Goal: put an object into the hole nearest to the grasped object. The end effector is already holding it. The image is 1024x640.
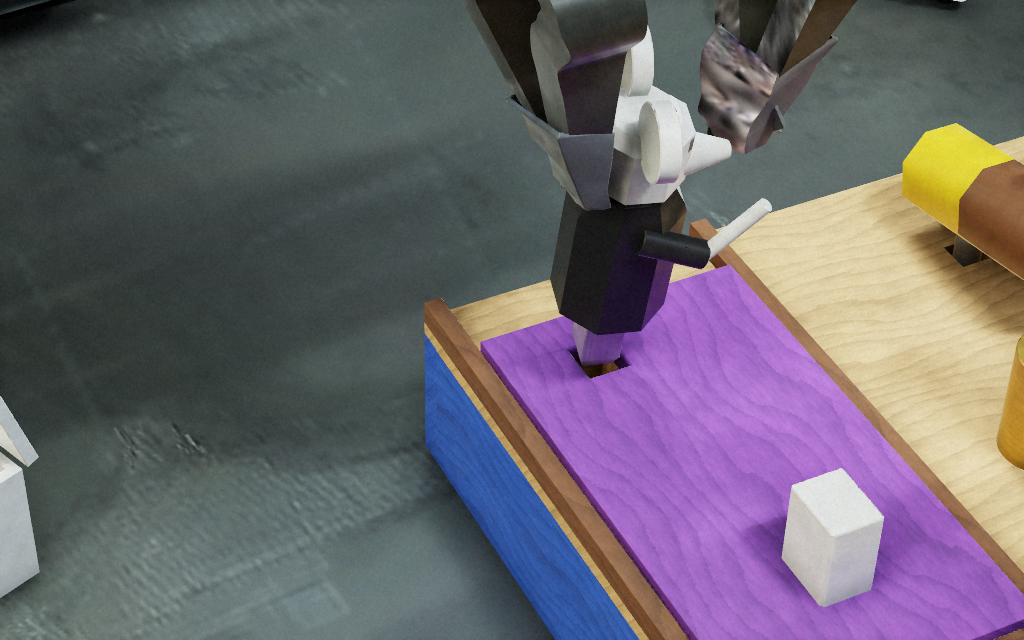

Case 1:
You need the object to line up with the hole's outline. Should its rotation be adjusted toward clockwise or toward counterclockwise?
It should be adjusted toward counterclockwise.

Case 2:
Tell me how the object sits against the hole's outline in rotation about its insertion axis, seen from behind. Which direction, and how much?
Clockwise, 14 degrees

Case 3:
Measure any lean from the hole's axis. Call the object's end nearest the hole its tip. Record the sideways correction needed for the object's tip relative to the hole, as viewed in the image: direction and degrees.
Right, 6°

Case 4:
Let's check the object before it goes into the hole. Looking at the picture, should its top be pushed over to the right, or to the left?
Left
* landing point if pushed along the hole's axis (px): [593, 358]
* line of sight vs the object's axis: 39 degrees
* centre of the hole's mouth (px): [598, 356]
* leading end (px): [593, 354]
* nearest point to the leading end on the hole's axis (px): [599, 351]
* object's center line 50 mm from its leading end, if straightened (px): [602, 194]
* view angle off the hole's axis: 49 degrees
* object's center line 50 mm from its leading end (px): [622, 220]

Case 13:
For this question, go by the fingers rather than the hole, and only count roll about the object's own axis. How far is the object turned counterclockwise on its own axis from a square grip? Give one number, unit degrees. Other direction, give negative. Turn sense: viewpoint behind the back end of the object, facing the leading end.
-18
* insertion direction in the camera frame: [-0.02, 0.76, 0.65]
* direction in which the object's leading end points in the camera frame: [-0.11, 0.63, 0.77]

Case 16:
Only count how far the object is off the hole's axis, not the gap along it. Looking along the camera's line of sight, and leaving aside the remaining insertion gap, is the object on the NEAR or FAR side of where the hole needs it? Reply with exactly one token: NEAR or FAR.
NEAR

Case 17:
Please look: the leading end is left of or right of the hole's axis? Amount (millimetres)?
left, 1.4 mm

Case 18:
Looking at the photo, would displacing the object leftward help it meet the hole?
No

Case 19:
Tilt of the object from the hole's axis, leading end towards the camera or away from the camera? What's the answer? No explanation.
away

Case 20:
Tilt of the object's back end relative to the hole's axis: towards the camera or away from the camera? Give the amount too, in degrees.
towards, 10 degrees
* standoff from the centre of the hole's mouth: 1.6 mm
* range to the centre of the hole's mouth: 56.7 cm
